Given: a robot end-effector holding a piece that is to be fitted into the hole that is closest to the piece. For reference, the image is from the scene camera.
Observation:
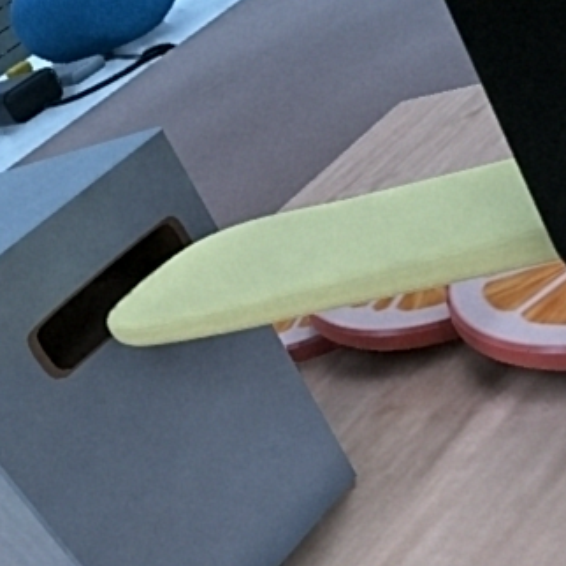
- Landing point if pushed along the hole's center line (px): (116, 295)
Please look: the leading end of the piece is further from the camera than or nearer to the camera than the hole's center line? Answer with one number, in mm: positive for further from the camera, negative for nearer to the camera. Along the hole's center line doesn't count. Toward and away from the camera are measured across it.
-0.1
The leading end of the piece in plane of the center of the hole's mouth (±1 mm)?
No
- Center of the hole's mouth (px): (116, 294)
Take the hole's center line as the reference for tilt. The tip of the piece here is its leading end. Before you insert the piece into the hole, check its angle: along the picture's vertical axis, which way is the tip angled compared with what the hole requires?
Down
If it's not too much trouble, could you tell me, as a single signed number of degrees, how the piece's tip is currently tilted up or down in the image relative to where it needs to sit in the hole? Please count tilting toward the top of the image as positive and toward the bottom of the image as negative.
-5°
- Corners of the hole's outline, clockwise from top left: (30, 332), (167, 217), (193, 261), (62, 377)
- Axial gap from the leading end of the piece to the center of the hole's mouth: 6.9 mm
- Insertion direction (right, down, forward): [-0.69, -0.12, 0.72]
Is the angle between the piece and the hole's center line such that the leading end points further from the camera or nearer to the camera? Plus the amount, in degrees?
Further, 2 degrees
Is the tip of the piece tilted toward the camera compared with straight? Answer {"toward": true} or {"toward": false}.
{"toward": false}
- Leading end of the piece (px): (145, 292)
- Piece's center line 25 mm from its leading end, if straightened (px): (272, 282)
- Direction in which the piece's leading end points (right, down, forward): [-0.66, -0.04, 0.75]
